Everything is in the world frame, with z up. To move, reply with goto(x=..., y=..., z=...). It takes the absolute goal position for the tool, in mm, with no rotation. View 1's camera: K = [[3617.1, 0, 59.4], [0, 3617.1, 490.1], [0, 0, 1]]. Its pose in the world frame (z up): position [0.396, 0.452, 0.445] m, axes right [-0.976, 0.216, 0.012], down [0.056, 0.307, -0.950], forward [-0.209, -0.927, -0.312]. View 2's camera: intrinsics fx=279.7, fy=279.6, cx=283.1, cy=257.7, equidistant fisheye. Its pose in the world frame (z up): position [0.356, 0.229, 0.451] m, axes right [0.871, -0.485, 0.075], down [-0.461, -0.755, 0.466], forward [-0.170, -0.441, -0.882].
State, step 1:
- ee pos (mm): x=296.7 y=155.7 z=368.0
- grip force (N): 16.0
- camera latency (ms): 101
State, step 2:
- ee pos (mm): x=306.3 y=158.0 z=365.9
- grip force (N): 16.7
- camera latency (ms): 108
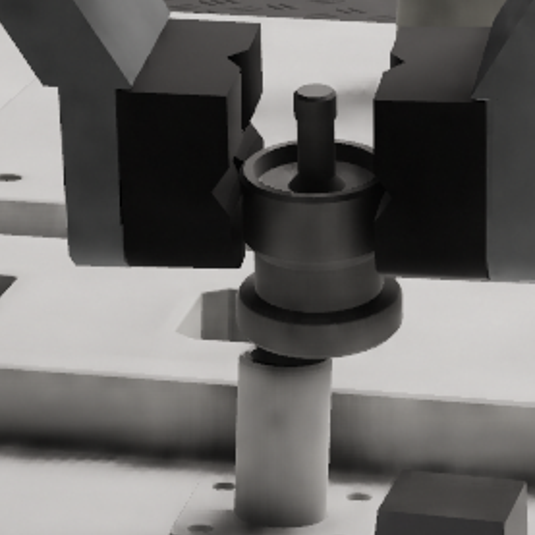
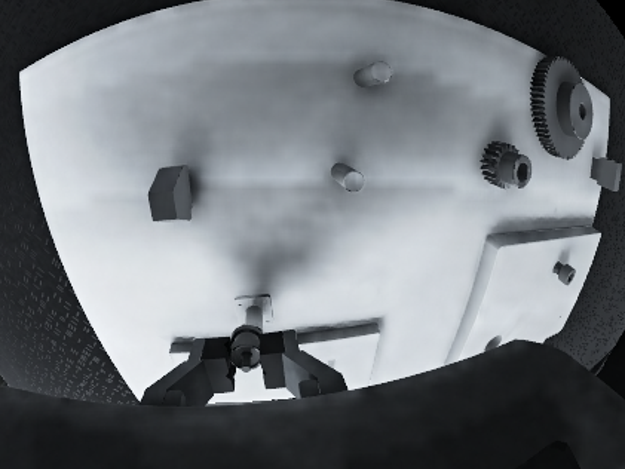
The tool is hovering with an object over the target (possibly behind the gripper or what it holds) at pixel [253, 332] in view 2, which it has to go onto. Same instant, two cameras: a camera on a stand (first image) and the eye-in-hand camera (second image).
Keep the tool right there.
goto(x=306.3, y=158.0, z=365.9)

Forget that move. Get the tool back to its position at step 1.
goto(x=296.7, y=155.7, z=368.0)
